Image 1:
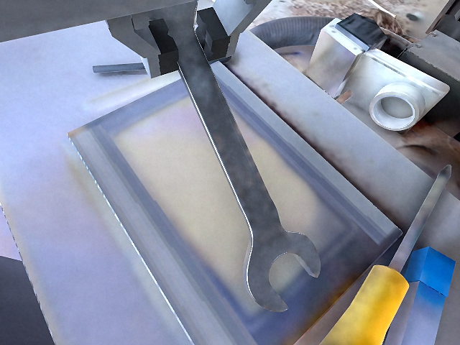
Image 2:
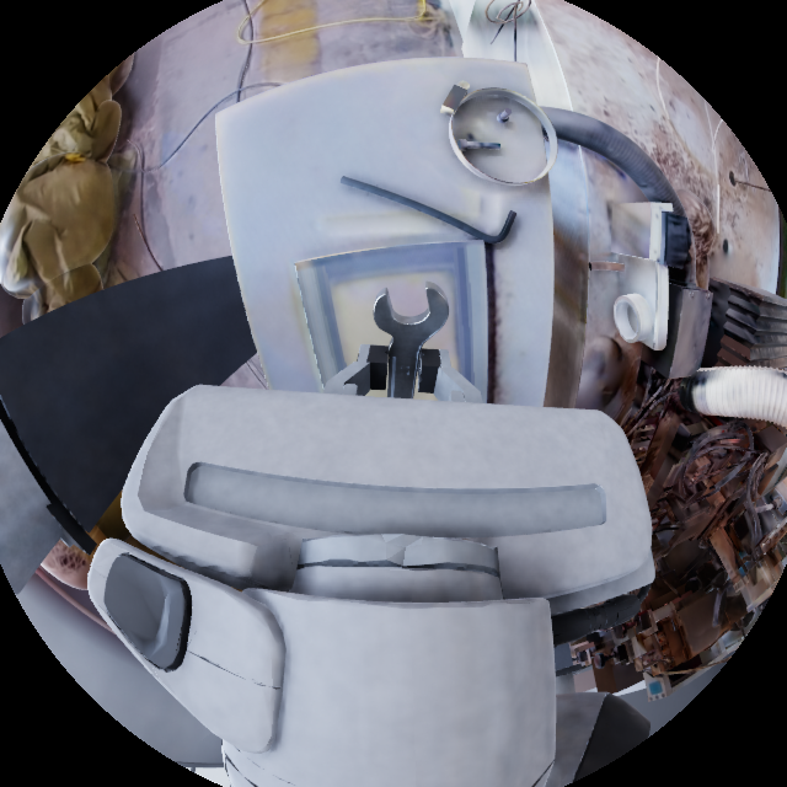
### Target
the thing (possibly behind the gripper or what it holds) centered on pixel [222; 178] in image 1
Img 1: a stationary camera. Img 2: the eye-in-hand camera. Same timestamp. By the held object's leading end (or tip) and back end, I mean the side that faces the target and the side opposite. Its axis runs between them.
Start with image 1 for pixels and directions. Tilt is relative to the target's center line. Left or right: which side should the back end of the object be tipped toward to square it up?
Left
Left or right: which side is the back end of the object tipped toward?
Right
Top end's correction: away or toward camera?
away
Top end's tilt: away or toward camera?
toward
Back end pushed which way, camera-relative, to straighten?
Away from the camera.
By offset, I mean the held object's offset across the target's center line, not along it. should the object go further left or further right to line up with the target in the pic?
further right
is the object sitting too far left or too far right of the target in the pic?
too far left
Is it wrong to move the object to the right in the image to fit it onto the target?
No
